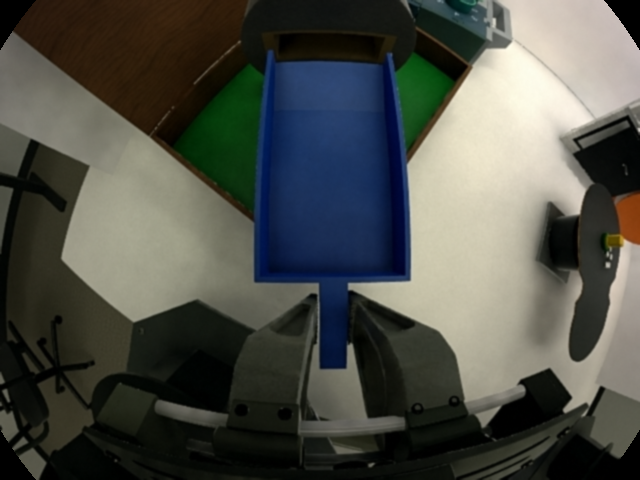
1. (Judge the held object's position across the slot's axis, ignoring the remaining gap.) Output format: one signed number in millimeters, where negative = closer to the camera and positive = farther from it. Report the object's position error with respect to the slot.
-12.3
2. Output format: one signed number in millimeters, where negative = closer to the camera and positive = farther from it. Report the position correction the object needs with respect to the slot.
12.3
